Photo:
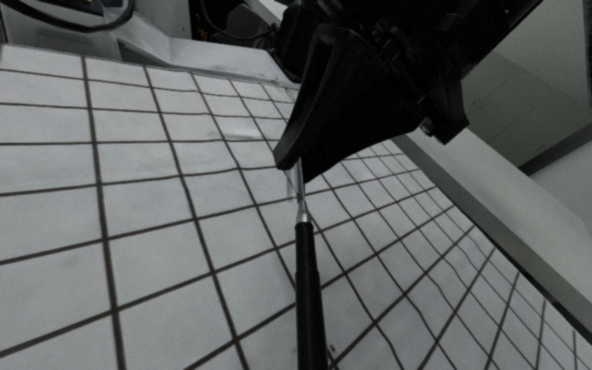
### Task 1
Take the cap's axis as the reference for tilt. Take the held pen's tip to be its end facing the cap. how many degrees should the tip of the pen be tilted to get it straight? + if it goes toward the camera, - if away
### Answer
+5°
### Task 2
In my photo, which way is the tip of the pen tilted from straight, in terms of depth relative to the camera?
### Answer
Away from the camera
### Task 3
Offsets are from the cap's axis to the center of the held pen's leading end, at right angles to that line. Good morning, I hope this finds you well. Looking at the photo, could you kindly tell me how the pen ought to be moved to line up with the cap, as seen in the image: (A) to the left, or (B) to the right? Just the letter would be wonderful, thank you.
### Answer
A
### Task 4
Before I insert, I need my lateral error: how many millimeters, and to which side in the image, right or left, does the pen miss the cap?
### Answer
3.5 mm, right
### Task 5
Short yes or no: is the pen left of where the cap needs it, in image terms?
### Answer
No
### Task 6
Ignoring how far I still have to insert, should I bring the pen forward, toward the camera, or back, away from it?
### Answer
I should bring it back.
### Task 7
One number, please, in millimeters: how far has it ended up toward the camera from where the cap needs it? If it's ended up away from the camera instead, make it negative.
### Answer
+5.2 mm
